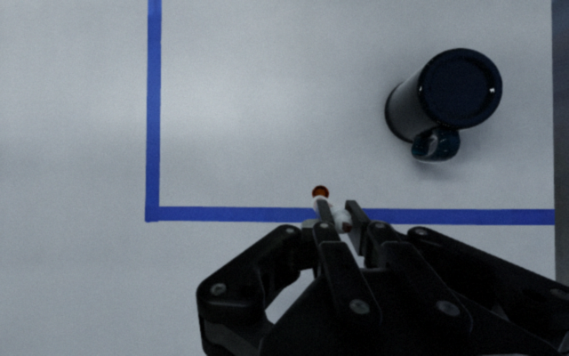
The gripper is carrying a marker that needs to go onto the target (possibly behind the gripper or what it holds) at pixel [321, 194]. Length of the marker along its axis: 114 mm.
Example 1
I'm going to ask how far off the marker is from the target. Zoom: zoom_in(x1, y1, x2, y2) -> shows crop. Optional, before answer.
zoom_in(270, 150, 370, 250)
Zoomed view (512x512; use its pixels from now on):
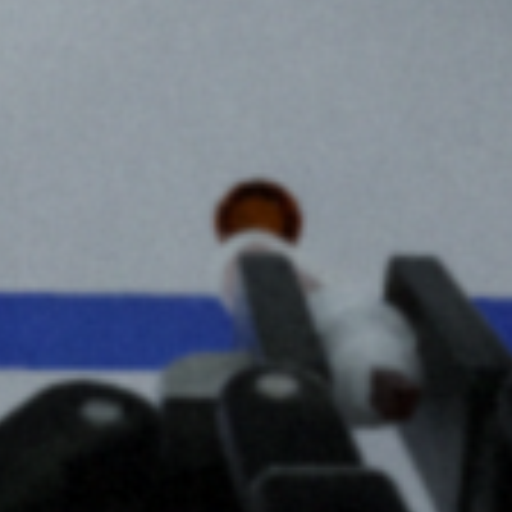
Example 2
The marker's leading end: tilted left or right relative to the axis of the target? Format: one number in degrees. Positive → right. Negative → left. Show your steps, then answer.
Leading end at [254, 273]
50 mm back along its center line: [299, 313]
If it were straight, that would be at [284, 304]
The difference has a component of 14.7 px right
At about 6.27 px/mm, that's 14.7 / 6.27 = 2.3 mm
Its back end leans asin(2.3 / 50) = 3° that way, so its leading end points left
Answer: -3
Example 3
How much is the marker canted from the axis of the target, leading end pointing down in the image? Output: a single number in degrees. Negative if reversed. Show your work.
Leading end at [254, 273]
50 mm back along its center line: [299, 313]
If it were straight, that would be at [284, 304]
The difference has a component of 8.3 px down in the image
At about 6.22 px/mm, that's 8.3 / 6.22 = 1.3 mm
Its back end leans asin(1.3 / 50) = 1° that way, so its leading end points up in the image
Answer: -1
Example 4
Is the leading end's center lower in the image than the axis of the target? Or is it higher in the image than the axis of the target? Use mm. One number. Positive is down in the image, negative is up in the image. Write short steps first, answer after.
Leading end at [254, 273], target at [261, 224]
Gap along the axis ≈ 4.3 mm
Pushed straight on, it lands at [252, 271]
Its miss has a component of 47.3 px down in the image
Scale that way ≈ 4.85 px/mm
Offset = 47.3 / 4.85 = 9.8 mm
Answer: +9.8
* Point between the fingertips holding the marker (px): [331, 321]
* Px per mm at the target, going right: 4.9
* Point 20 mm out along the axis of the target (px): [271, 230]
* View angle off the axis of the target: 7°
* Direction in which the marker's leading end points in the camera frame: [0.01, -0.02, 1.00]
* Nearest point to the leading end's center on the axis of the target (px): [263, 225]
